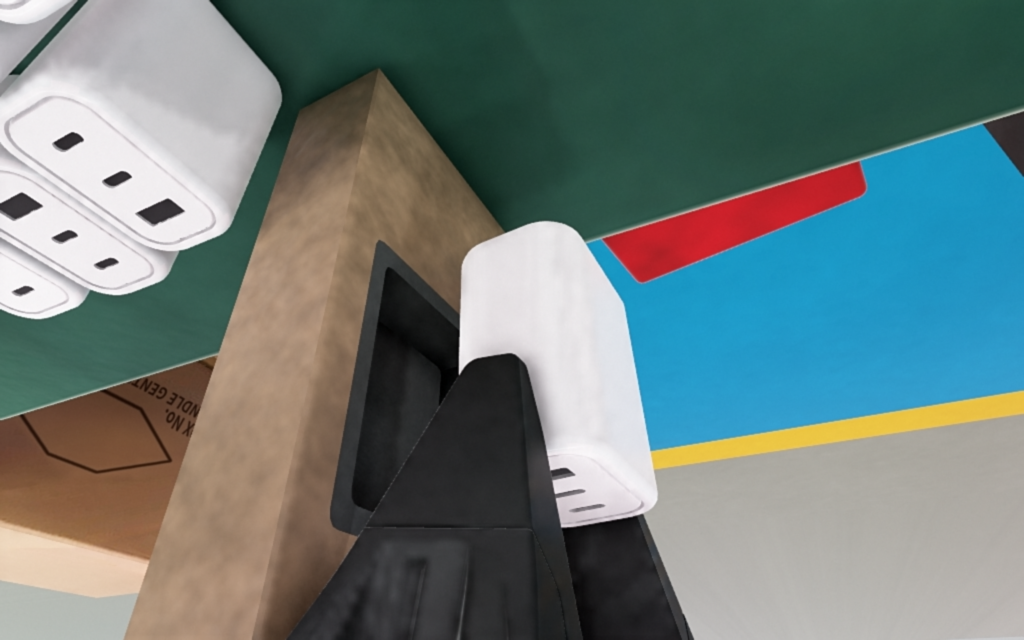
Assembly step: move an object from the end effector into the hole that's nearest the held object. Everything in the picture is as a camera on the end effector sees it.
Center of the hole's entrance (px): (435, 412)
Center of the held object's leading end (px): (496, 395)
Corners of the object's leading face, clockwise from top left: (456, 265), (526, 338), (537, 529), (449, 482)
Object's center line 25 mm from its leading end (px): (598, 366)
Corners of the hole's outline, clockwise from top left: (386, 263), (488, 357), (483, 556), (349, 502)
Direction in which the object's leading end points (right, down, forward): [-0.88, 0.30, 0.37]
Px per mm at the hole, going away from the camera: 2.3
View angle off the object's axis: 65°
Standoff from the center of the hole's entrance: 15 mm
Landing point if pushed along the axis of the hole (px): (440, 408)
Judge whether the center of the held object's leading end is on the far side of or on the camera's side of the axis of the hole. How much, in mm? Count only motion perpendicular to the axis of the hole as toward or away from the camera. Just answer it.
Far side, 2 mm
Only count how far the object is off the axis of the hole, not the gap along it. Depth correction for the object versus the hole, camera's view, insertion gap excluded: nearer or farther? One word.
nearer
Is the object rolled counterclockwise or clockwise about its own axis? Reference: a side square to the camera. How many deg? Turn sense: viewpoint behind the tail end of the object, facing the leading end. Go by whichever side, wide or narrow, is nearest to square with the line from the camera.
Clockwise, 31°
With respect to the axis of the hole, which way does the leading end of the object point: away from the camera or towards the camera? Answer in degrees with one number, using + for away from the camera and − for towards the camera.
0
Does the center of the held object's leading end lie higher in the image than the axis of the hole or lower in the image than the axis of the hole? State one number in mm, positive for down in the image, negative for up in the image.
0
